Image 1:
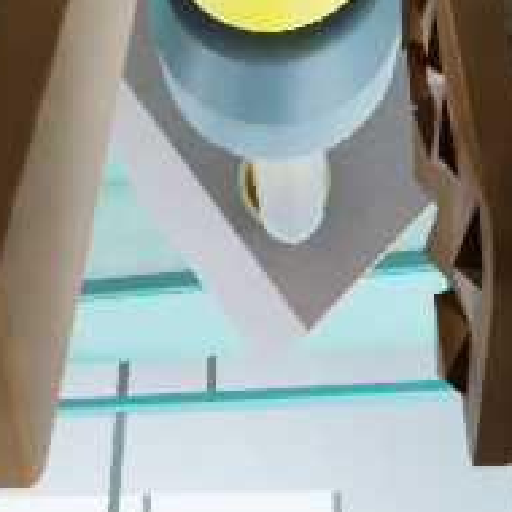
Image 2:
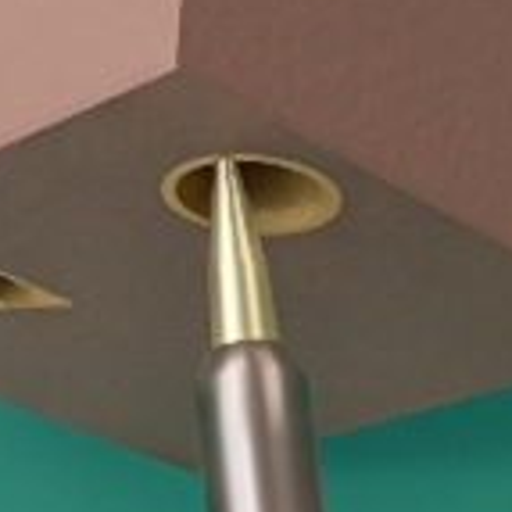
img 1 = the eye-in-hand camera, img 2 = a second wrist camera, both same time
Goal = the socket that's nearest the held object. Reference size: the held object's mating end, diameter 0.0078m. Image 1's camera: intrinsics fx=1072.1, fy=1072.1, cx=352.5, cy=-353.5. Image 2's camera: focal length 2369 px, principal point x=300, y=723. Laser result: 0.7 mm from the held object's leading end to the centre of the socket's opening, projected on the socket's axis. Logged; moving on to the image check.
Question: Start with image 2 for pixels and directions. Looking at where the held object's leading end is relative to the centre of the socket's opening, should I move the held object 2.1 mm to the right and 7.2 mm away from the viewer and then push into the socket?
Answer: Not yet. Tilt the held object's rear end 10 degrees to the left and 3 degrees toward the viewer, pivoting on its leading end. Then make that move, and slide it straight in.
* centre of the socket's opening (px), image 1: x=284, y=178
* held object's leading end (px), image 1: x=293, y=238
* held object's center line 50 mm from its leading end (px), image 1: x=285, y=116
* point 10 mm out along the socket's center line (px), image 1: x=296, y=163
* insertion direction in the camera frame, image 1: [-0.20, 0.58, 0.79]
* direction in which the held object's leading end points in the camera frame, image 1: [-0.03, 0.66, 0.75]
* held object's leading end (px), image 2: x=224, y=155
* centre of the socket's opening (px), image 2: x=251, y=196
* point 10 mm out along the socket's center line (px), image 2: x=241, y=328
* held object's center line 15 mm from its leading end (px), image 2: x=248, y=368
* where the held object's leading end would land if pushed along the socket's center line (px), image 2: x=225, y=146
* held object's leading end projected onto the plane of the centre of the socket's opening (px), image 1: x=292, y=239
